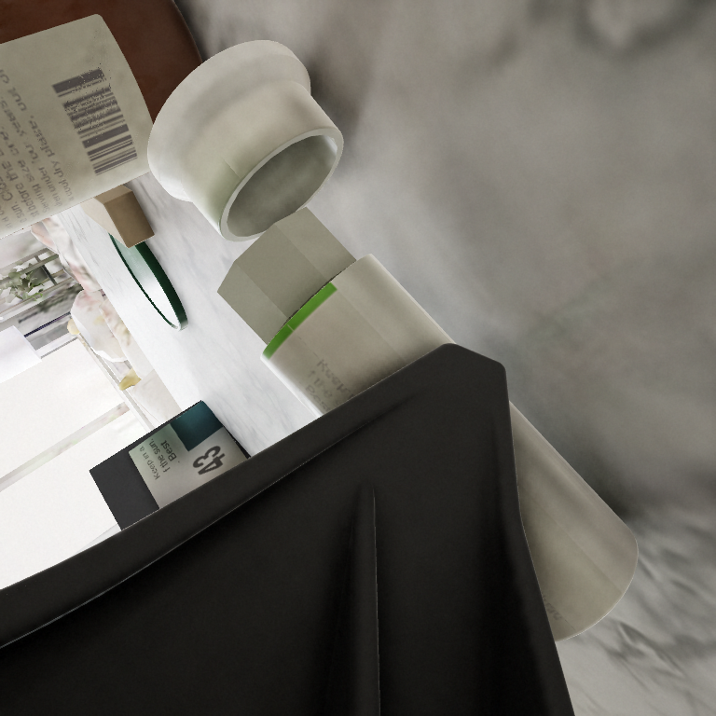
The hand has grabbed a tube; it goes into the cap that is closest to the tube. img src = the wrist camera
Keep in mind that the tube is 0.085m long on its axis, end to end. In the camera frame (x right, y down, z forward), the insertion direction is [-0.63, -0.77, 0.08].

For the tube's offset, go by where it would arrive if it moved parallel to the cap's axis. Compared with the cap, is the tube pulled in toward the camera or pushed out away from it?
Pushed out
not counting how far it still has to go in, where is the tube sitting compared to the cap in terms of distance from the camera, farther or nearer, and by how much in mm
farther, 2 mm
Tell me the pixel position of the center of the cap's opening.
[283, 188]
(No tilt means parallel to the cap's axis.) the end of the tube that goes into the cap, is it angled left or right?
left
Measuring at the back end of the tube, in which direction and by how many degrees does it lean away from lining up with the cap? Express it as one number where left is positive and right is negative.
-4°
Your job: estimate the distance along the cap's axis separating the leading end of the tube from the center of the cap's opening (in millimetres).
6 mm
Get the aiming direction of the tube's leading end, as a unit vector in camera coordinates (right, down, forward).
[-0.68, -0.73, -0.01]
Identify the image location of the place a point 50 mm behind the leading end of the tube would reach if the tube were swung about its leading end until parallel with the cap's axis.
[436, 462]
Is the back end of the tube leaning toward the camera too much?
No
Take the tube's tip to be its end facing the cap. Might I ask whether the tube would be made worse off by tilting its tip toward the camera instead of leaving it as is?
Yes
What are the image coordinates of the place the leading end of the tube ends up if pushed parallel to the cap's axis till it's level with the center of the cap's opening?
[244, 227]
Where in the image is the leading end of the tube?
[265, 253]
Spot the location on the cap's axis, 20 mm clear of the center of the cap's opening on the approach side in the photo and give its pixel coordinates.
[352, 271]
